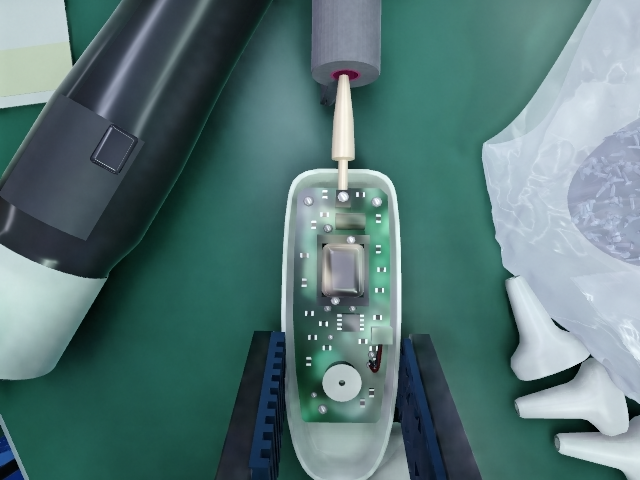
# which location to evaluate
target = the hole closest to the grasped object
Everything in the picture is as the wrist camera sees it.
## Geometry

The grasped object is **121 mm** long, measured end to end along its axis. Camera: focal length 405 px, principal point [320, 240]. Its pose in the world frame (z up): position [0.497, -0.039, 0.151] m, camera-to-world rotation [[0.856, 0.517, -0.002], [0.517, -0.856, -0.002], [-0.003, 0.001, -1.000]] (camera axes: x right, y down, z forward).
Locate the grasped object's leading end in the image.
[343, 76]
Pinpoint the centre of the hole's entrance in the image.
[345, 75]
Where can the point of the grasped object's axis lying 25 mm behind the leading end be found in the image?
[343, 160]
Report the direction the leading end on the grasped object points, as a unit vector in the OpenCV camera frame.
[0.01, -1.00, 0.02]
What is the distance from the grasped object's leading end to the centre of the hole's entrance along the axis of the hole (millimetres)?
1.3
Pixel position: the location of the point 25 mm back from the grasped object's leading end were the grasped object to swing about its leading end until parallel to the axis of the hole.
[342, 160]
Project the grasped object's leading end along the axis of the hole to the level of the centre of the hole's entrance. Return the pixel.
[343, 72]
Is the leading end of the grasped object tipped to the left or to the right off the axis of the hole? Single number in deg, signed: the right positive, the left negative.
-0.3
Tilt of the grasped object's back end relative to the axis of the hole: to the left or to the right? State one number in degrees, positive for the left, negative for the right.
-0.3
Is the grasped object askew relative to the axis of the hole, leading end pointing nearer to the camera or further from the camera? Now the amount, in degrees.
0.9 deg further
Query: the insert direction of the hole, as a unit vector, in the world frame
[-0.50, 0.86, 0.00]
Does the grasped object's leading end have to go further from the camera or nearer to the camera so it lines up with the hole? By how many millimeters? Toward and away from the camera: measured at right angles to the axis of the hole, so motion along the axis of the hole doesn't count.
2.3 mm further
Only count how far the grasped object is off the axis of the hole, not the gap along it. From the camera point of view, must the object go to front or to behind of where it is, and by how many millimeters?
To behind, 2.3 mm
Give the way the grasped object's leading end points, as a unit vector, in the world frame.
[-0.51, 0.86, -0.02]
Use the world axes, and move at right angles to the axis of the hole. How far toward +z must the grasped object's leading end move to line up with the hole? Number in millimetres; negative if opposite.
-2.3
